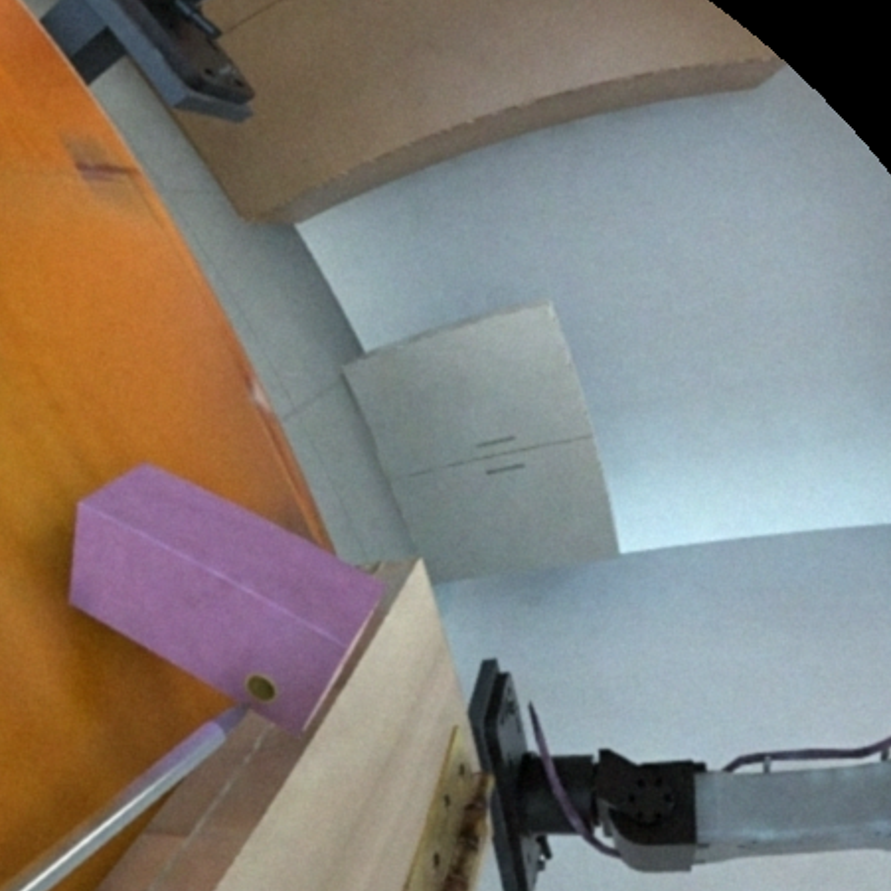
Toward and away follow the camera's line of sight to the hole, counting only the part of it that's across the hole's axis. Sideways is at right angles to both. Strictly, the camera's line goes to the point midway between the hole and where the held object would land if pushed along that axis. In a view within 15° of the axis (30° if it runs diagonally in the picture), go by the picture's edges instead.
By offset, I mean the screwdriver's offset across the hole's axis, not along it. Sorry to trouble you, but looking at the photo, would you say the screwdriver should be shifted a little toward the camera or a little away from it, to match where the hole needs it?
toward

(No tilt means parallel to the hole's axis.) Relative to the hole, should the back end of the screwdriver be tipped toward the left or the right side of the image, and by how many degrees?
Toward the right side, 10 degrees

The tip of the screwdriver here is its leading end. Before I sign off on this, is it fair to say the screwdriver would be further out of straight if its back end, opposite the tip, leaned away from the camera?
No

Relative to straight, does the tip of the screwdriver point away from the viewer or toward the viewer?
away
